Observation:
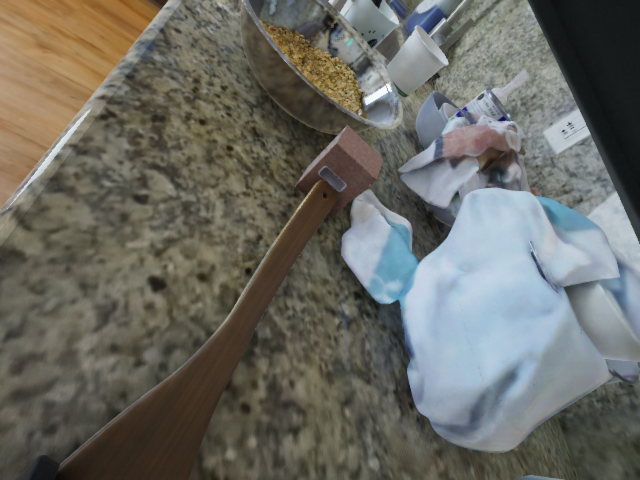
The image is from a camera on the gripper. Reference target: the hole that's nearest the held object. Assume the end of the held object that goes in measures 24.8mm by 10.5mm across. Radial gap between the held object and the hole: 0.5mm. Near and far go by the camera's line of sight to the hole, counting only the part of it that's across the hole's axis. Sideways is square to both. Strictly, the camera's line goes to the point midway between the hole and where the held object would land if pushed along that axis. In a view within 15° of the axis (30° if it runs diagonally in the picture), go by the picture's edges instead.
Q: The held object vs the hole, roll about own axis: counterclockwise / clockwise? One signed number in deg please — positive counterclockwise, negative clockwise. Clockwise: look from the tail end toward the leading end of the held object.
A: -8
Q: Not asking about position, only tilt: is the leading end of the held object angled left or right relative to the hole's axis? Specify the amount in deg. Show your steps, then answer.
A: Leading end at (328,188)
50 mm back along its center line: (309,216)
If it were straight, that would be at (312,217)
The difference has a component of 3.8 px left
At about 1.17 px/mm, that's 3.8 / 1.17 = 3.2 mm
Its tail end leans asin(3.2 / 50) = 4° that way, so its leading end points right
=> Right, 4°
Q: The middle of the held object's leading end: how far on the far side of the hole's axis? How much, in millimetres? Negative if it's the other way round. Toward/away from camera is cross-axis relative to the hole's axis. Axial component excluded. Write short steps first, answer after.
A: Leading end at (328,188), hole at (332,179)
Gap along the axis ≈ 1.9 mm
Pushed straight in, it lands at (328,187)
Its miss has a component of 8.5 px away from the camera
Scale that way ≈ 0.88 px/mm
Offset = 8.5 / 0.88 = 9.7 mm
=> 9.7
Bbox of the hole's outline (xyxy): [318, 166, 346, 191]
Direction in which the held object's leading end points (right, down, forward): [0.35, -0.60, 0.72]
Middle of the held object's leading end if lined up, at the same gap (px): (331,180)
